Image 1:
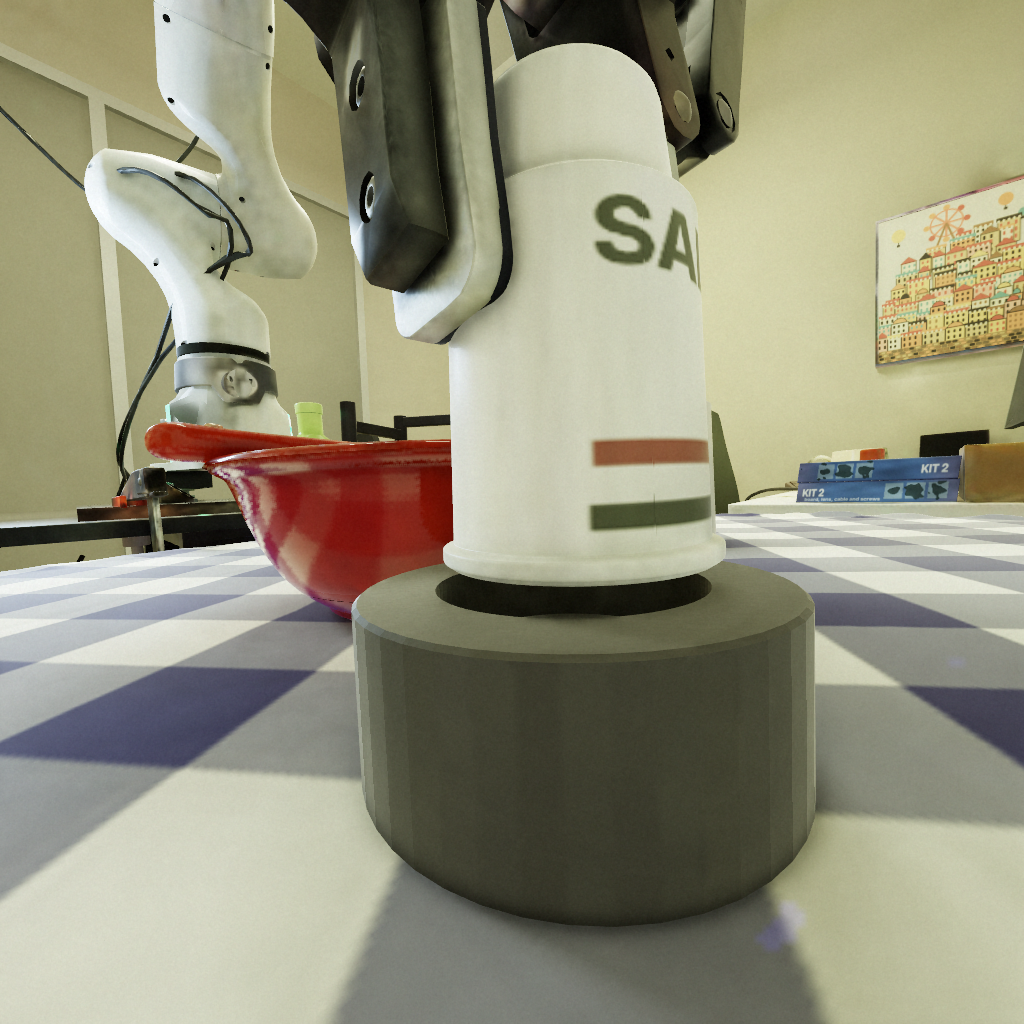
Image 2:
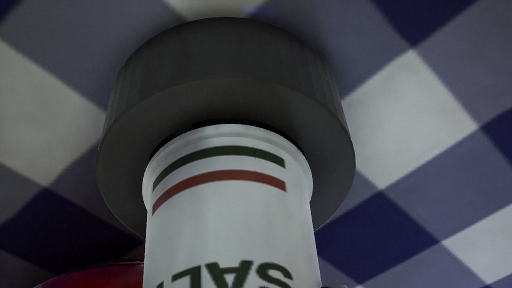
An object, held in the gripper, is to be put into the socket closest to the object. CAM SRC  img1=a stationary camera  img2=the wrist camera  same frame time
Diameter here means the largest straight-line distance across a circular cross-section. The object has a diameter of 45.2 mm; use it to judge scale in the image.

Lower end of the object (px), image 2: (228, 185)
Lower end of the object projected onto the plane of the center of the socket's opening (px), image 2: (227, 174)

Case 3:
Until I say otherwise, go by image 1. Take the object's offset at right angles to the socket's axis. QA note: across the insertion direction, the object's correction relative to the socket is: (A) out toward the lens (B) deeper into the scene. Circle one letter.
B

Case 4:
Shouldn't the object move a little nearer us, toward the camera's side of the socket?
No
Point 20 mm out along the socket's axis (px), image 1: (564, 465)
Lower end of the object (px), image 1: (578, 557)
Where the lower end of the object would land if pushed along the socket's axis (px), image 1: (579, 582)
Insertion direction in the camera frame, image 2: [-0.06, -0.67, 0.74]

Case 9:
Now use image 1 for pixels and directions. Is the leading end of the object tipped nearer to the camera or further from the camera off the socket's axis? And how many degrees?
Further, 1°
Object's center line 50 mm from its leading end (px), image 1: (568, 252)
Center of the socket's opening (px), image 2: (227, 181)
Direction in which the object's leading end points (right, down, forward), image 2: [-0.07, -0.66, 0.75]
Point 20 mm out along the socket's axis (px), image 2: (229, 238)

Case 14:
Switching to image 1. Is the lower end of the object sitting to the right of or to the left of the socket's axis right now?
Right
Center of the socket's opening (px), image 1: (568, 580)
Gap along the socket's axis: 4.2 mm
